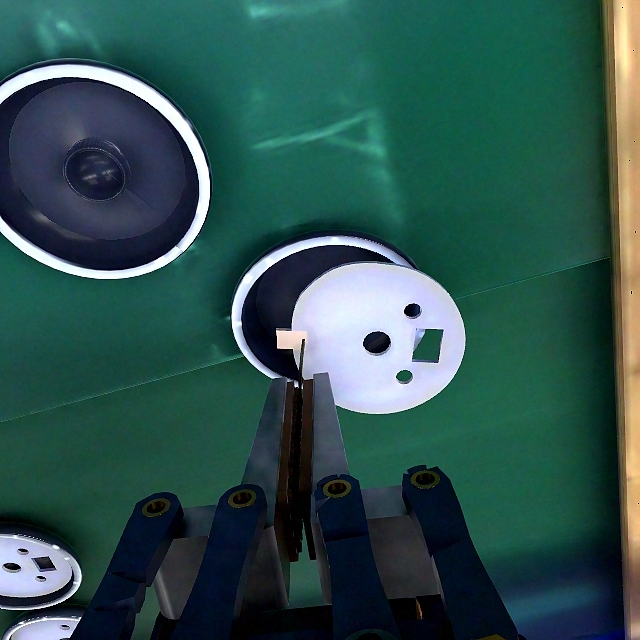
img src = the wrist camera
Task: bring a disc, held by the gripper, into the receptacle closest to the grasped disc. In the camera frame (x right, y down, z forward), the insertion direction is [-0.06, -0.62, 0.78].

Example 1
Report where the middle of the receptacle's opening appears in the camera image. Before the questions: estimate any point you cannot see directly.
(330, 320)

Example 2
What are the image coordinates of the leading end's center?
(370, 342)

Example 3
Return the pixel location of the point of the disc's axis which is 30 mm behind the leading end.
(378, 396)

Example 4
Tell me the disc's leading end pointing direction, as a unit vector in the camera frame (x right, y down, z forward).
[-0.02, -0.47, 0.88]

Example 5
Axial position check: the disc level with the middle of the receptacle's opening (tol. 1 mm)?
no

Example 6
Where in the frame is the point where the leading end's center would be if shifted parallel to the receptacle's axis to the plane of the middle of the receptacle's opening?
(364, 311)

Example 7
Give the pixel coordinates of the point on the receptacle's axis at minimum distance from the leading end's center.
(334, 350)

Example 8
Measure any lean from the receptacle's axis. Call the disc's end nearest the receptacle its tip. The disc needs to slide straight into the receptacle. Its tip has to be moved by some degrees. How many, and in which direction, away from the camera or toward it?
11 degrees, toward the camera.

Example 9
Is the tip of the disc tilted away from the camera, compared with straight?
Yes

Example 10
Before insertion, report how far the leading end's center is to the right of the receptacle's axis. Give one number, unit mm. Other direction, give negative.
11.4

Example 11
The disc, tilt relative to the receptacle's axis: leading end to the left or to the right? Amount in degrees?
right, 1°

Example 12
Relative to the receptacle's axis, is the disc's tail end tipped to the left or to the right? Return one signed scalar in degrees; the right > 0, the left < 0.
-1

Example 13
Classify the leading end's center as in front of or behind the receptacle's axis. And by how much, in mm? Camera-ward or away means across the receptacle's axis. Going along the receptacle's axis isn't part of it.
in front, 1.4 mm

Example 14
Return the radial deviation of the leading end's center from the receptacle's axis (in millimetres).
11.5 mm
